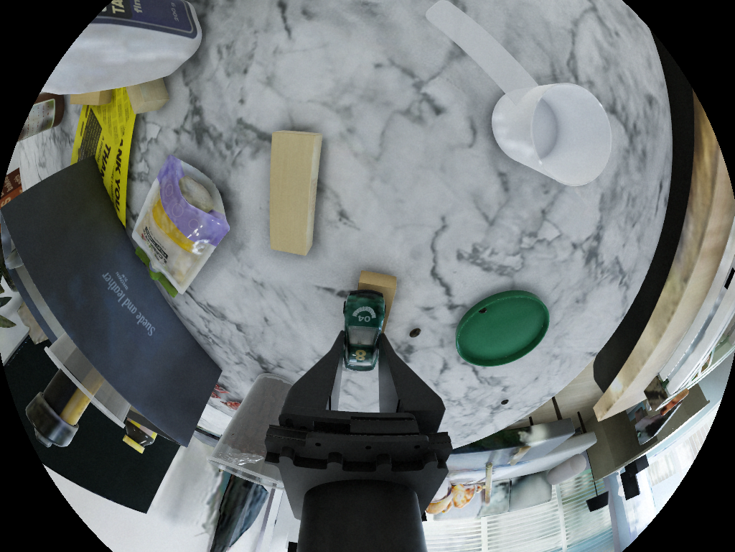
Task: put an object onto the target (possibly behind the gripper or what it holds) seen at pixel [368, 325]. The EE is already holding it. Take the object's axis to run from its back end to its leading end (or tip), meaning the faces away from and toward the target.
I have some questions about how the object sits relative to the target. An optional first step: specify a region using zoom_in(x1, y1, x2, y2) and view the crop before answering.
zoom_in(290, 230, 440, 380)
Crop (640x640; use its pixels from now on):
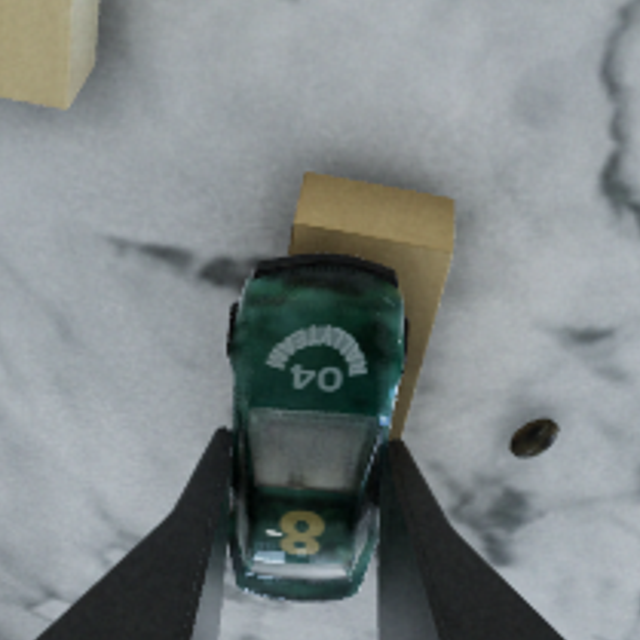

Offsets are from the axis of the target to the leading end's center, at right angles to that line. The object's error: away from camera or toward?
Toward the camera.

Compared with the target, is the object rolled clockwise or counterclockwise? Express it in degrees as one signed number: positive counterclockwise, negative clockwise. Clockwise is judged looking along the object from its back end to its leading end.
+4

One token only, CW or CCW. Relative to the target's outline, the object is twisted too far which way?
CCW

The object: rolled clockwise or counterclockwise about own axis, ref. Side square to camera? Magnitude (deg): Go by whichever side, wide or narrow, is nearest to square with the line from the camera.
Clockwise, 3 degrees

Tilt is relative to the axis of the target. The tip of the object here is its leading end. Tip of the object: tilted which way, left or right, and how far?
6° to the left

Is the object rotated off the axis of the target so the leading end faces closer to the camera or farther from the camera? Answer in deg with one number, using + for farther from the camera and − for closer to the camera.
+3

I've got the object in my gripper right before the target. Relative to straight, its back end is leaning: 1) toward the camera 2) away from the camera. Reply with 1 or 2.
1
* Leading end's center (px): (309, 402)
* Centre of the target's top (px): (336, 404)
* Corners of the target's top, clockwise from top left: (290, 219), (457, 250), (372, 544), (243, 521)
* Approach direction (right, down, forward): [0.10, -0.56, 0.82]
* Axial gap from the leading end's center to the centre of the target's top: 0.0036 m
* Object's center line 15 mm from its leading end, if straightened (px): (298, 468)
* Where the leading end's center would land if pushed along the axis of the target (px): (312, 387)
